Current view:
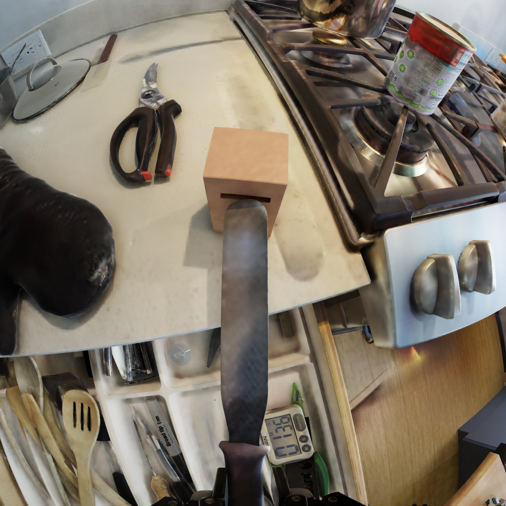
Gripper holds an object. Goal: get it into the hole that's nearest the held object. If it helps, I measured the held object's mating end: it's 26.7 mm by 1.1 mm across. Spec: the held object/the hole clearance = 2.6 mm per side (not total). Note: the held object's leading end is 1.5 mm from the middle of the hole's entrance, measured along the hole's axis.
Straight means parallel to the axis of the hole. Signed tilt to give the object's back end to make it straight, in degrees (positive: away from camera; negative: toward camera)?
-8°
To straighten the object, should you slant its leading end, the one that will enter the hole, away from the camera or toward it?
away
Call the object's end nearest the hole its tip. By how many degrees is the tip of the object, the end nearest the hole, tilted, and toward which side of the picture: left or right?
6° to the left
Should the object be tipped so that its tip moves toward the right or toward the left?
Its tip should move toward the right.
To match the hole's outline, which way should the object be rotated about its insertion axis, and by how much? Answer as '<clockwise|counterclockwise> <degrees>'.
clockwise 14
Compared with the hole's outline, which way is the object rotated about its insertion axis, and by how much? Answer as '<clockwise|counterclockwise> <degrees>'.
counterclockwise 14
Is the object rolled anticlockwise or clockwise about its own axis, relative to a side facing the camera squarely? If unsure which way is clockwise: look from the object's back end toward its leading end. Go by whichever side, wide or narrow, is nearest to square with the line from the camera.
Anticlockwise
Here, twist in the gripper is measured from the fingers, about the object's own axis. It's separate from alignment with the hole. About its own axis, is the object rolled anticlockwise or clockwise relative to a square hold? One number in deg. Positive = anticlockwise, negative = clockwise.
13
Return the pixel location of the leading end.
[245, 199]
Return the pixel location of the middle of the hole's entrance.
[245, 197]
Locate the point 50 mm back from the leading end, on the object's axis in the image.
[245, 281]
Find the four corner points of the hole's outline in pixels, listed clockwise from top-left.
[219, 192], [271, 197], [270, 202], [219, 198]
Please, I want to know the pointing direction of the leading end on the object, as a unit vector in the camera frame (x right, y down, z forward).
[-0.01, -0.98, 0.18]
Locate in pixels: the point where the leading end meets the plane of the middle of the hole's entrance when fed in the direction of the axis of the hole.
[245, 197]
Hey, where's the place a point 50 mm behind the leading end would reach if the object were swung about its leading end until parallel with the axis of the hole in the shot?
[236, 279]
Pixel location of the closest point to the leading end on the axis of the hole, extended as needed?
[244, 199]
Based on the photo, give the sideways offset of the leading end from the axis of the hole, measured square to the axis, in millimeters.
0.5 mm
